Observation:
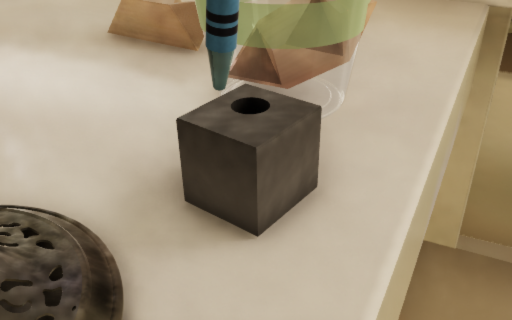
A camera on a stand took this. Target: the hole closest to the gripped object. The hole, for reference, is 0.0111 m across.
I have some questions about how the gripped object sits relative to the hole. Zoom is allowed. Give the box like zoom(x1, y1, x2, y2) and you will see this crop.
zoom(120, 0, 320, 200)
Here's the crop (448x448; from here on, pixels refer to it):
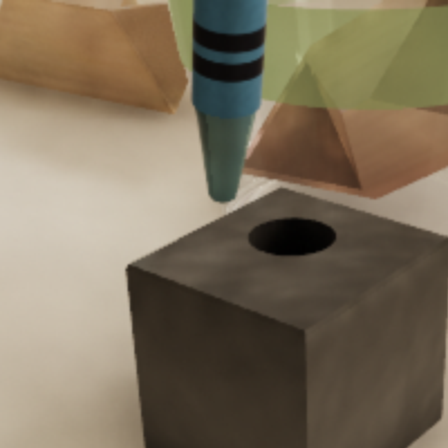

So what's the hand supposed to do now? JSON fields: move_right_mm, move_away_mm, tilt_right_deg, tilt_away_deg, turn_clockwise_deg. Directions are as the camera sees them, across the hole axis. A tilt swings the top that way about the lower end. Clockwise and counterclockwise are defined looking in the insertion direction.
{"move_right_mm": 8.3, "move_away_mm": 4.4, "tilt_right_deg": -5, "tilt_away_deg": 10, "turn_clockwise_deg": 0}

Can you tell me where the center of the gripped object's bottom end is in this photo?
(222, 197)

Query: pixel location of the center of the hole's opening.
(292, 236)

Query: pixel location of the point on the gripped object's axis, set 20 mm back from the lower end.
(228, 40)

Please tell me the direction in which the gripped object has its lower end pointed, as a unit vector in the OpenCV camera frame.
[-0.08, 0.76, 0.65]

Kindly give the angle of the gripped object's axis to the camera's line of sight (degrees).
57°

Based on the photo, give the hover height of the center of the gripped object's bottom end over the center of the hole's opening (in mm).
8 mm

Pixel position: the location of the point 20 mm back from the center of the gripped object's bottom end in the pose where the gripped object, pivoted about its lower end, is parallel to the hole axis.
(212, 29)

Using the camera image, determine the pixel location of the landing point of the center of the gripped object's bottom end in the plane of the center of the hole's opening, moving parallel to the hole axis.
(225, 254)
